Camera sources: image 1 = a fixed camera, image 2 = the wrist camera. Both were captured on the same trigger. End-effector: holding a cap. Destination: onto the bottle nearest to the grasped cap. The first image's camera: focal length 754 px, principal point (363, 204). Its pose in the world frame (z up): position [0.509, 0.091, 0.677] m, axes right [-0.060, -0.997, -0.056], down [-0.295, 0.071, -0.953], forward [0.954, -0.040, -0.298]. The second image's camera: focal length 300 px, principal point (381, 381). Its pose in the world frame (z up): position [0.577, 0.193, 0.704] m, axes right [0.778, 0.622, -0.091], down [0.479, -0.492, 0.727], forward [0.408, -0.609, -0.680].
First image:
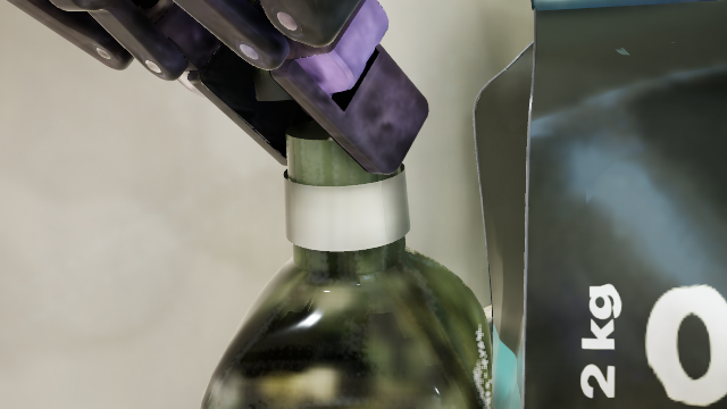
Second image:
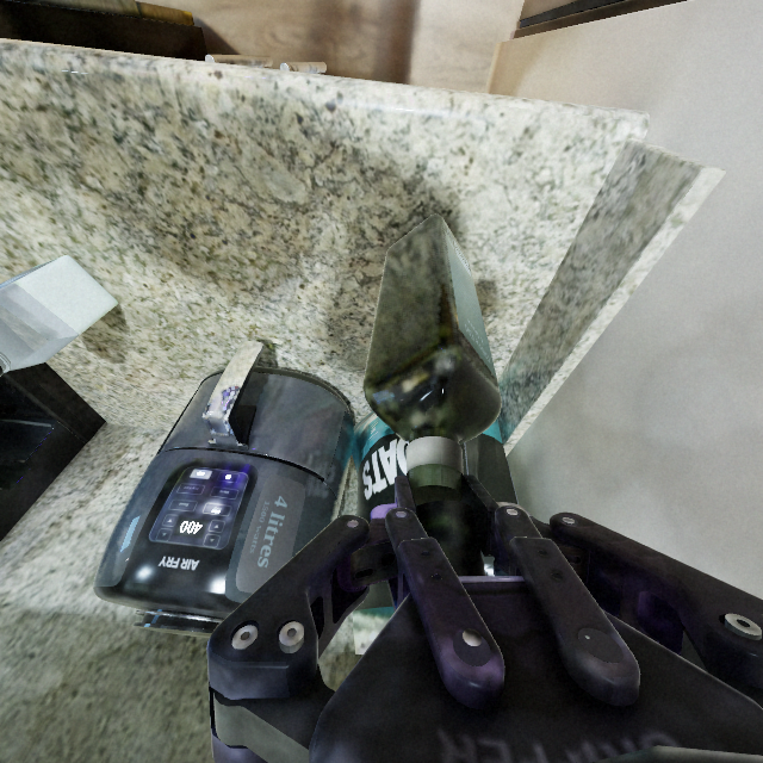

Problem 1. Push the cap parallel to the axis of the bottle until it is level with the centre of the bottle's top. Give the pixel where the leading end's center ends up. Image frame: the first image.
(323, 130)
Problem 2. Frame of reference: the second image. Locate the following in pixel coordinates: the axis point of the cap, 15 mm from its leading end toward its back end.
(445, 547)
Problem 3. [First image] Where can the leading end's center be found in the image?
(320, 90)
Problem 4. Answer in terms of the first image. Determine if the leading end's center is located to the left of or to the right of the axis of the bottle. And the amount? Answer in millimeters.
Left, 4.4 mm
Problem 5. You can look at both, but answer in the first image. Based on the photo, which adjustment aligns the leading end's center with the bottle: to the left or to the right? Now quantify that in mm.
Right, 4.4 mm
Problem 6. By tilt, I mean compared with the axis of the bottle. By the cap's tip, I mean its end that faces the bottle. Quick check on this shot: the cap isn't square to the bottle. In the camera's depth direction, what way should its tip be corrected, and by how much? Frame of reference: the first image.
Away from the camera, 4°
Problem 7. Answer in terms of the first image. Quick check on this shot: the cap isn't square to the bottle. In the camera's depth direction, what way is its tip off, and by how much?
Toward the camera, 4°
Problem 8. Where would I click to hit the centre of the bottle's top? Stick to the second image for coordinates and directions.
(435, 496)
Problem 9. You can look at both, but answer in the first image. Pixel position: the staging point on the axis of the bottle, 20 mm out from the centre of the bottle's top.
(335, 44)
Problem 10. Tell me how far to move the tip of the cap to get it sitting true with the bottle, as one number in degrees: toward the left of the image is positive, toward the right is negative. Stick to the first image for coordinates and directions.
4°
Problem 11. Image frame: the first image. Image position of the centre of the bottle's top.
(341, 127)
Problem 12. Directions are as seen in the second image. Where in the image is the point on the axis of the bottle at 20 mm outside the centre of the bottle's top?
(436, 539)
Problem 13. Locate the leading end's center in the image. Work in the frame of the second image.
(440, 513)
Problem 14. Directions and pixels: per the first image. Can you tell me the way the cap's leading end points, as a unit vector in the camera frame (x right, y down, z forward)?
[0.13, 0.96, 0.23]
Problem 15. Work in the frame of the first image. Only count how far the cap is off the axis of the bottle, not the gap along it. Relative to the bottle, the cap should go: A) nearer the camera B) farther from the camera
B
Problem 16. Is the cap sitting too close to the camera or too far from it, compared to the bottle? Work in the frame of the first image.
Too close
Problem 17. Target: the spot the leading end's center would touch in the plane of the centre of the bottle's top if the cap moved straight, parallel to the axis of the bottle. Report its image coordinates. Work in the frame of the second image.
(439, 493)
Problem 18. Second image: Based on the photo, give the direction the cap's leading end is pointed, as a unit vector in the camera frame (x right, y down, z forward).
[-0.01, -0.72, 0.69]
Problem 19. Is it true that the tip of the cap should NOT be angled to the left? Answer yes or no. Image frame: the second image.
yes
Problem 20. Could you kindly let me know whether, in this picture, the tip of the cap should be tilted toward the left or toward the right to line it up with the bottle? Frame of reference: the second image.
The tip should be tilted toward the right.
